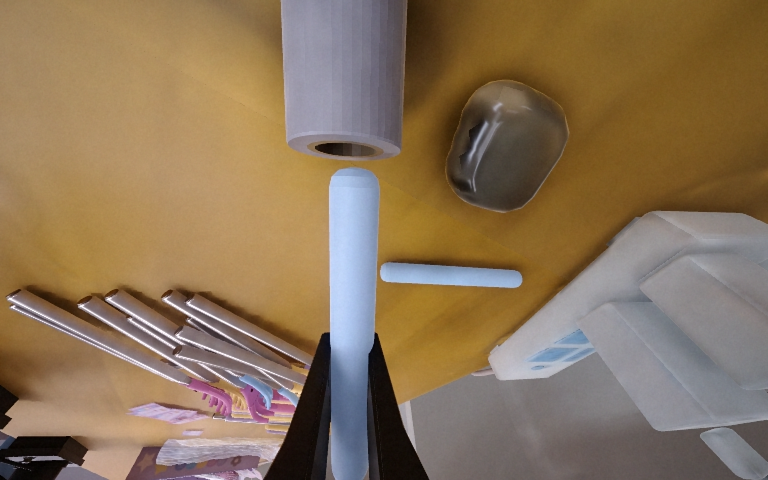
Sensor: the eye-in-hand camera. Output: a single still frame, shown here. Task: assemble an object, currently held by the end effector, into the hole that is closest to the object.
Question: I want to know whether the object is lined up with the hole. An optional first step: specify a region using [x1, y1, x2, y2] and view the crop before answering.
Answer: [200, 60, 490, 350]
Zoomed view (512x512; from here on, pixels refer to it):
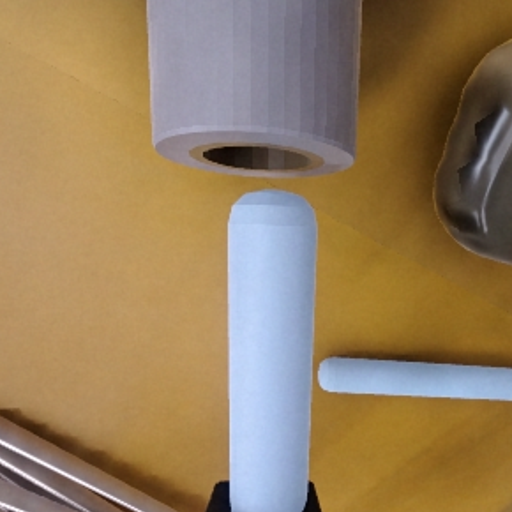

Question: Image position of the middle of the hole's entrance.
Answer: (258, 159)

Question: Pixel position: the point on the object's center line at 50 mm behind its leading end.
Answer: (269, 486)

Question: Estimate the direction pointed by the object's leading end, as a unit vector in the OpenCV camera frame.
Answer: [0.04, -0.98, -0.20]

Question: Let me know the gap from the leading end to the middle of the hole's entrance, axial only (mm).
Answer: 4.4 mm

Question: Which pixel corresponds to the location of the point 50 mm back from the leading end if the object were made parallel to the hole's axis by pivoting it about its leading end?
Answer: (271, 494)

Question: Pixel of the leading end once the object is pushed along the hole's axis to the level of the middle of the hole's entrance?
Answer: (274, 159)

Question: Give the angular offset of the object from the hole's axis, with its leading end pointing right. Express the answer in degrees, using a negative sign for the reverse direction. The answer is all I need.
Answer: 0

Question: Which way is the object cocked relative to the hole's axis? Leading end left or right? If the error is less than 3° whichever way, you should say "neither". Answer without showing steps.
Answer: neither

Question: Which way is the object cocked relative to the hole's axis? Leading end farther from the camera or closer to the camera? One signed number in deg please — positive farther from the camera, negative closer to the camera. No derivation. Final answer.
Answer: -3

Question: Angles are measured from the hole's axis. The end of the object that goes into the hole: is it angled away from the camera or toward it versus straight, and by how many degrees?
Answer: Toward the camera, 3°
